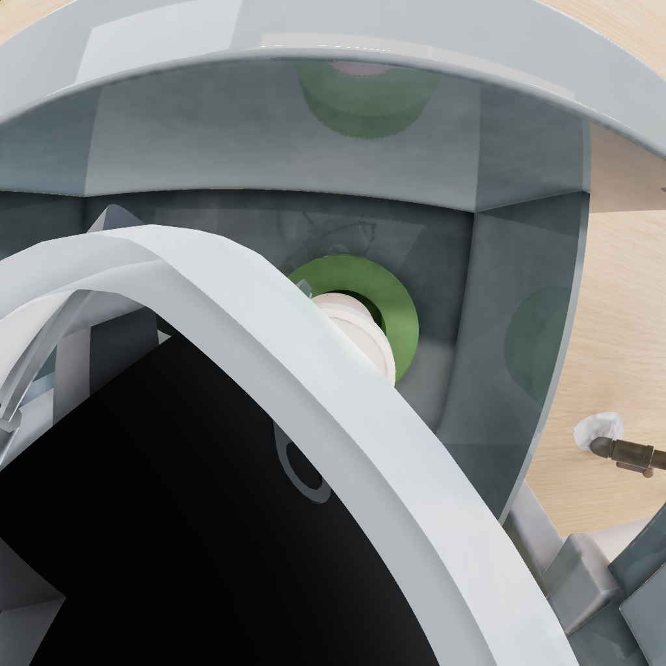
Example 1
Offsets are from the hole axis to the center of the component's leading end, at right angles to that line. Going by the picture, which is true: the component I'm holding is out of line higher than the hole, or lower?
higher
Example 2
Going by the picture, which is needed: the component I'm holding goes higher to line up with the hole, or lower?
lower
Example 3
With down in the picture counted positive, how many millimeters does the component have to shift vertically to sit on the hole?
3 mm
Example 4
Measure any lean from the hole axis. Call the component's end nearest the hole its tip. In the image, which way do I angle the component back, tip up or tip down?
Tip down
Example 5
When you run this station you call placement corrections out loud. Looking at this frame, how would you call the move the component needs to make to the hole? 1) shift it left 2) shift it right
2
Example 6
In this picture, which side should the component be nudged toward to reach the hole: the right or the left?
It should be nudged toward the right.
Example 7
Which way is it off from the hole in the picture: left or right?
Left
